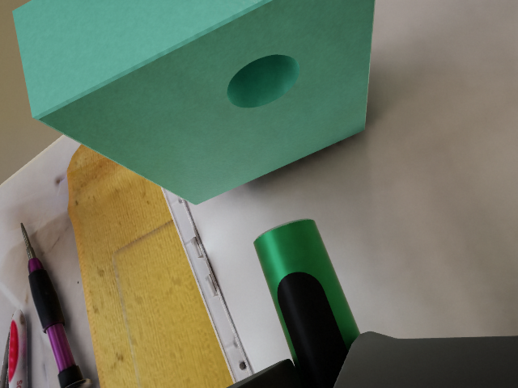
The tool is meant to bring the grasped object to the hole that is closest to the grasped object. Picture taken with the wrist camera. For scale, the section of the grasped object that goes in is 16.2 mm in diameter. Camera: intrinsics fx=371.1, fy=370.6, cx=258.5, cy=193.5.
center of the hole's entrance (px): [263, 83]
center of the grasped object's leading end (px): [283, 230]
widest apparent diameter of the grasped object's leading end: 65 px
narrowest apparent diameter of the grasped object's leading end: 14 px
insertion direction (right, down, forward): [-0.35, -0.88, 0.32]
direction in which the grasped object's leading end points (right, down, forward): [-0.32, -0.89, 0.32]
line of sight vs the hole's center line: 57°
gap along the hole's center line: 34 mm
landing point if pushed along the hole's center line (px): [237, 115]

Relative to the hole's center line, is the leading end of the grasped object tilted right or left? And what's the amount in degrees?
right, 1°

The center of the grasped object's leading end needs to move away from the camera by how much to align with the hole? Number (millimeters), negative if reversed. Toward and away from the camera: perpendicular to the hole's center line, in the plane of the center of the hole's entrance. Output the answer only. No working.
-9

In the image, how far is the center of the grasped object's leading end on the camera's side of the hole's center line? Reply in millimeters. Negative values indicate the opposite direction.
-9

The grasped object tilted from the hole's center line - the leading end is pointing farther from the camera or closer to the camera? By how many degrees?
farther, 1°
